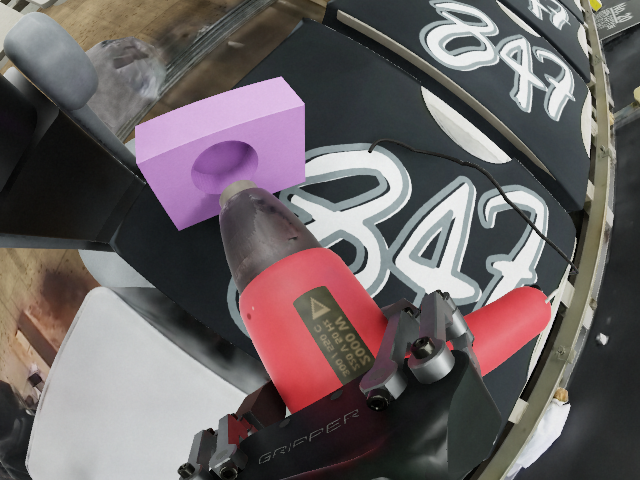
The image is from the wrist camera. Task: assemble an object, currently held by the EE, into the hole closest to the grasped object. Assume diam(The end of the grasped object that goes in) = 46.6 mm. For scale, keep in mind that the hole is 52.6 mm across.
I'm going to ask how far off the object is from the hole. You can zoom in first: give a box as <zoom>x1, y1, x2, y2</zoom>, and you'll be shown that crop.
<zoom>120, 60, 500, 440</zoom>
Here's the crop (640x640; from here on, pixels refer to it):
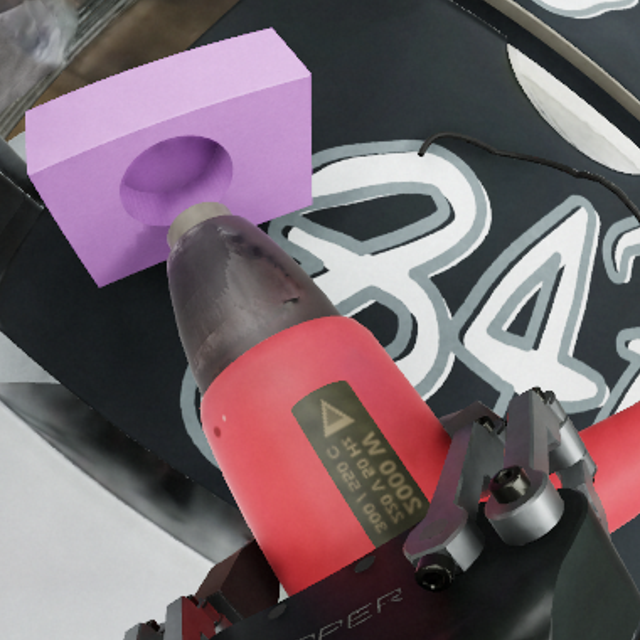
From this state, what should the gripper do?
Swing the object's back end 5 degrees to the left, pivoting on its leading end. Shift the object 17 mm toward the viewer. Then guide it straight in.
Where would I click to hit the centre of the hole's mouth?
x=177, y=183
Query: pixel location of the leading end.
x=199, y=228
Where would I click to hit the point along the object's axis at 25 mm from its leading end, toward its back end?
x=220, y=266
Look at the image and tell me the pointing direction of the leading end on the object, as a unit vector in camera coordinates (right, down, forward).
[-0.52, -0.74, 0.43]
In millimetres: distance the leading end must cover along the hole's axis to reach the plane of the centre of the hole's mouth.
14 mm
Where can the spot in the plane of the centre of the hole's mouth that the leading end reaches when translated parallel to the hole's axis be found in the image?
x=190, y=206
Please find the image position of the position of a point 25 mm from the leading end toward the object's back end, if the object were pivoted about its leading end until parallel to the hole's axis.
x=216, y=269
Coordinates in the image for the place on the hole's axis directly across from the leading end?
x=185, y=205
